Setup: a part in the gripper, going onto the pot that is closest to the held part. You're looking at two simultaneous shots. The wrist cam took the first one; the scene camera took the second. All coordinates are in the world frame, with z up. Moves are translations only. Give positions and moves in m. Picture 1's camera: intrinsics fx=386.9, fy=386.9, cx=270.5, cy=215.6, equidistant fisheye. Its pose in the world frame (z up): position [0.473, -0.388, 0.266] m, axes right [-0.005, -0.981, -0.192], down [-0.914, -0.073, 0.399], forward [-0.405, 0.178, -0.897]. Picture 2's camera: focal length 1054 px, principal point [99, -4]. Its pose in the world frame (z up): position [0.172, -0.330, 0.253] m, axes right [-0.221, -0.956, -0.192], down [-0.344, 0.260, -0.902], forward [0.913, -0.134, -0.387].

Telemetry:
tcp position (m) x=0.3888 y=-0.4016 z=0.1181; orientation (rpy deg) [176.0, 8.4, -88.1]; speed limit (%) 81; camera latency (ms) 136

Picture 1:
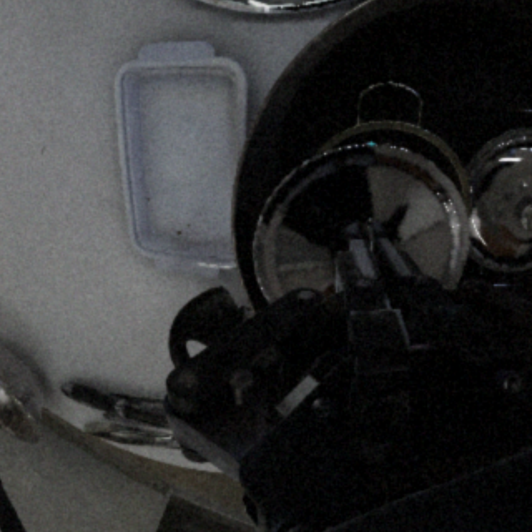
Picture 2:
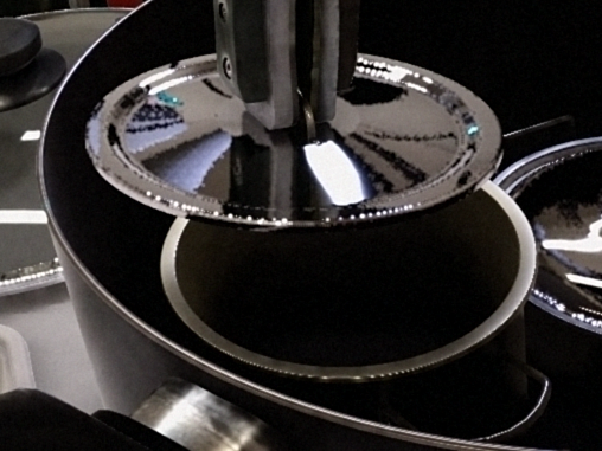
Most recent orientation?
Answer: [176.0, 8.4, -88.1]

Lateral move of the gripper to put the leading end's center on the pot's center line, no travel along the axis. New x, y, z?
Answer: x=0.3930 y=-0.4130 z=0.1181

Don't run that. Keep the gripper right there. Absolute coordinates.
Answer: x=0.3888 y=-0.4016 z=0.1181
